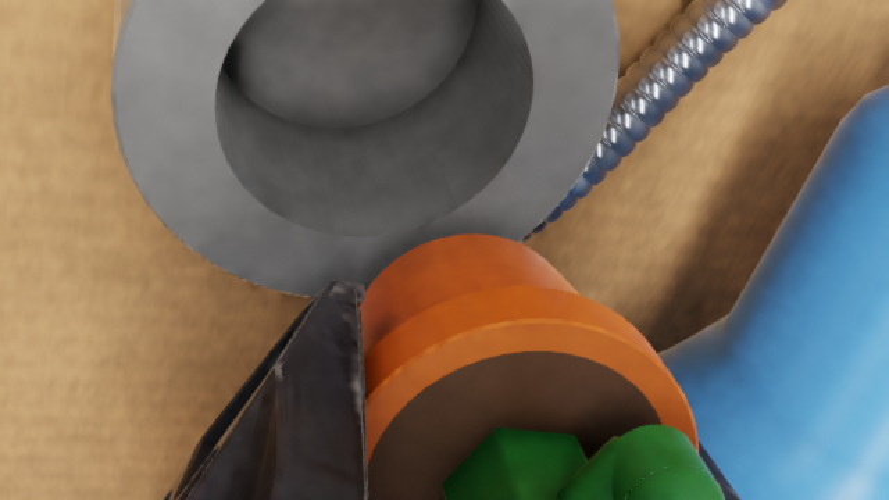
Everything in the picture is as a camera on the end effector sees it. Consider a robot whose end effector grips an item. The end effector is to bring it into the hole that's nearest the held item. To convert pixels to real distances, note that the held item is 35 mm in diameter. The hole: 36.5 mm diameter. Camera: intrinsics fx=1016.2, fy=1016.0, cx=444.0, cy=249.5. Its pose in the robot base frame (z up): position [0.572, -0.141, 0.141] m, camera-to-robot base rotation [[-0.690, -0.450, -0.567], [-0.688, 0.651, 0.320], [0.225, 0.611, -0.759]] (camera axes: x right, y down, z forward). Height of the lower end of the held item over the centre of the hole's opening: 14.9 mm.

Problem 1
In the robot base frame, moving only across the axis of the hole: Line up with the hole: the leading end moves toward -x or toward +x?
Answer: +x

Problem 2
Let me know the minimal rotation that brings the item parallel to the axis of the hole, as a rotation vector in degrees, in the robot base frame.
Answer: [-8, -13, 0]

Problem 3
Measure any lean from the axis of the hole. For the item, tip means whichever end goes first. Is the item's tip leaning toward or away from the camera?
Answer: It's leaning away from the camera.

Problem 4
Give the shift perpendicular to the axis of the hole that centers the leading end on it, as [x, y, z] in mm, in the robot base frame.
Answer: [21.3, -12.1, 0.0]

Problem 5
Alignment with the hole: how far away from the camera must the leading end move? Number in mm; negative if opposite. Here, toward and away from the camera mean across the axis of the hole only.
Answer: -24.5

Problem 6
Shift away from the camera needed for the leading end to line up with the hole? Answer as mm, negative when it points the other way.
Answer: -24.5
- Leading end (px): (464, 338)
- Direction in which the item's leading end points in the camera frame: [-0.16, -0.40, 0.90]
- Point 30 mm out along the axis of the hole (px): (437, 274)
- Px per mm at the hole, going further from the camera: 7.6
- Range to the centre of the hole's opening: 11.7 cm
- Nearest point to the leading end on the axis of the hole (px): (404, 181)
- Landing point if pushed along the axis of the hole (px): (436, 260)
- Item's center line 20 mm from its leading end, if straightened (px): (510, 469)
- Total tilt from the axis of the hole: 15°
